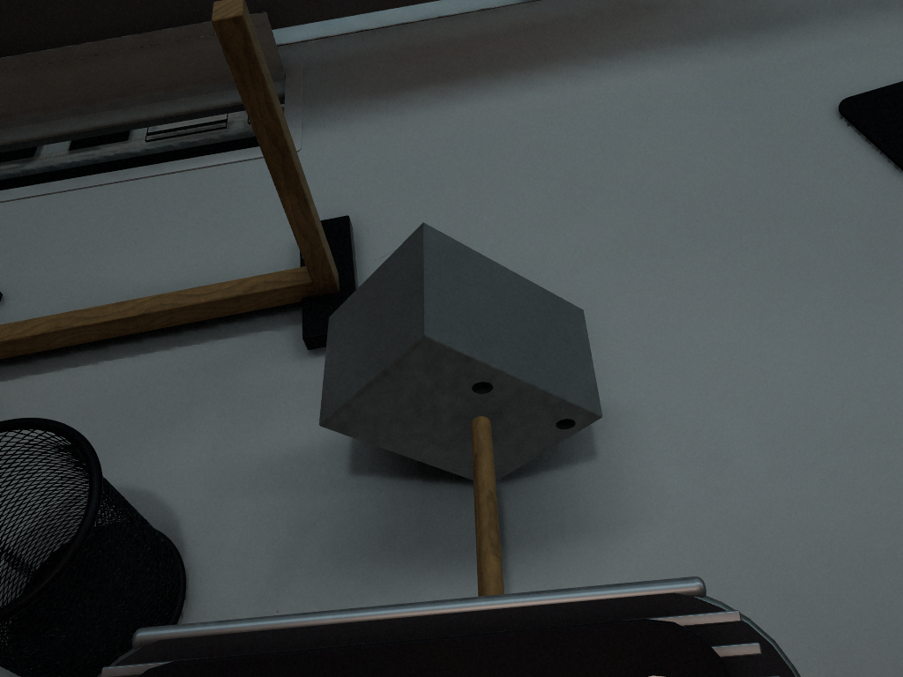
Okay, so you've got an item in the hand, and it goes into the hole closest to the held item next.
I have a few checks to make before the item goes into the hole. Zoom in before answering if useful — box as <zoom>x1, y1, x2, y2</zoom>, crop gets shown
<zoom>400, 320, 570, 490</zoom>
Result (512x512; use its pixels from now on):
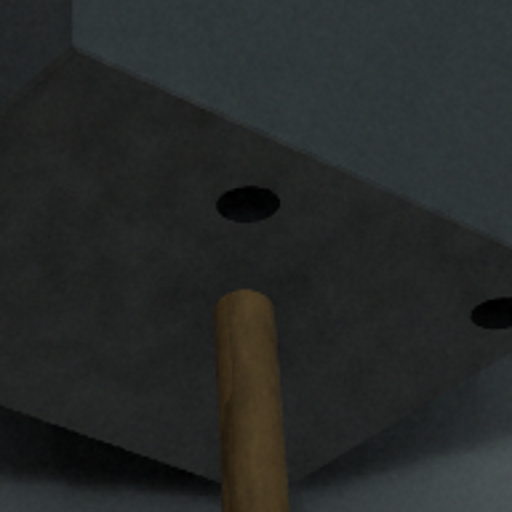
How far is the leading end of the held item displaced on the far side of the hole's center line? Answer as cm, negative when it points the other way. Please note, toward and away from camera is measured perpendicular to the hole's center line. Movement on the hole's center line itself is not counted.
-0.26
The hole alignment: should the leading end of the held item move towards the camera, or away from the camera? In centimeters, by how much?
0.26 cm away
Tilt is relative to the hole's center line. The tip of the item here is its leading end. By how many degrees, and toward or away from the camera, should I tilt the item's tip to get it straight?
19 degrees, toward the camera.
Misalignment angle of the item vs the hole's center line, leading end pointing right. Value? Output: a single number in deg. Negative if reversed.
0
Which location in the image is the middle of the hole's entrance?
(248, 204)
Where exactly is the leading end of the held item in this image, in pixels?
(243, 307)
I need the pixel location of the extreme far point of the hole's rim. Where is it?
(249, 222)
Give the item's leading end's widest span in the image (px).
61
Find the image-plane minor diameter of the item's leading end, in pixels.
47
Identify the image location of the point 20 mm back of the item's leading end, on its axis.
(249, 409)
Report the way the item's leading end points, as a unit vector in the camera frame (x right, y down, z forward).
[-0.01, -0.54, 0.84]
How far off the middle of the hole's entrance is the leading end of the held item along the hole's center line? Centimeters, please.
1.83 cm
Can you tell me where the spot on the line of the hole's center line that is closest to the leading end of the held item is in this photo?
(255, 317)
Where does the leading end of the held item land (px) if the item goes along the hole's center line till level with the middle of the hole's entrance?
(236, 194)
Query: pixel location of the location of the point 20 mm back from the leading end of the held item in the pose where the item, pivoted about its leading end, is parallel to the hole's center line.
(252, 441)
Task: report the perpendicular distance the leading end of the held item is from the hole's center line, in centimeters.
0.30
